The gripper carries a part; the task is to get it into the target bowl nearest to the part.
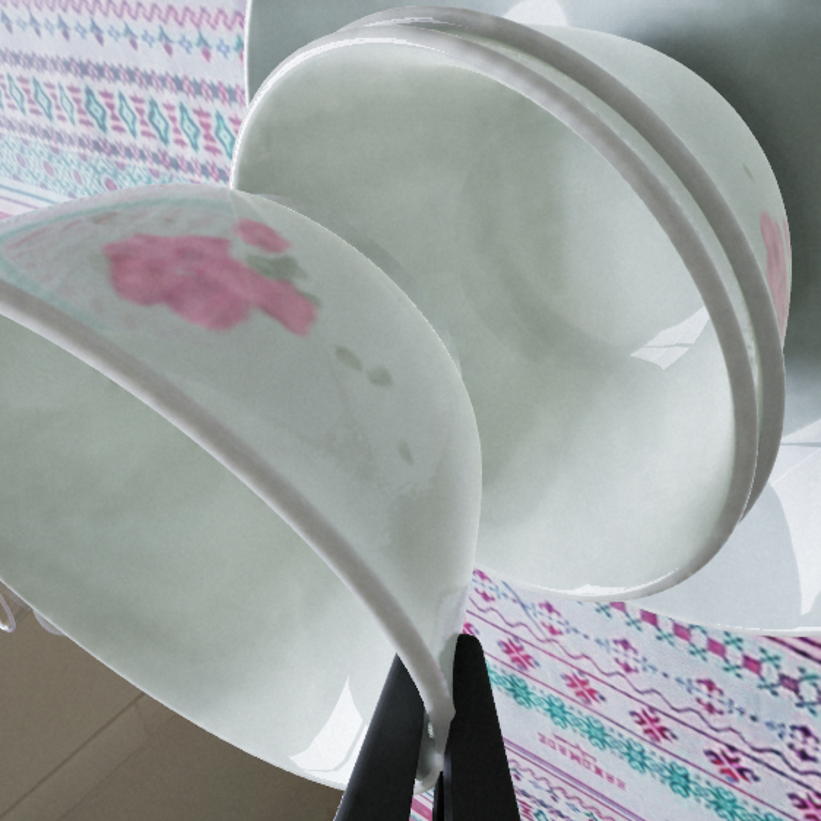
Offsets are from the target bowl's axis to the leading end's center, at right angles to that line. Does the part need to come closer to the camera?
Yes.
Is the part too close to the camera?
No.
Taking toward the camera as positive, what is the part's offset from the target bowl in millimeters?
-9.0 mm
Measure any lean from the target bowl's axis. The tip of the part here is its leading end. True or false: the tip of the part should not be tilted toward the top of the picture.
True
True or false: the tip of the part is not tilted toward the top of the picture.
False
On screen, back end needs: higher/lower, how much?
Higher, 11°
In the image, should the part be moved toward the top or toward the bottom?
Bottom
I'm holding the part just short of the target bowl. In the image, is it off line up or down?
up
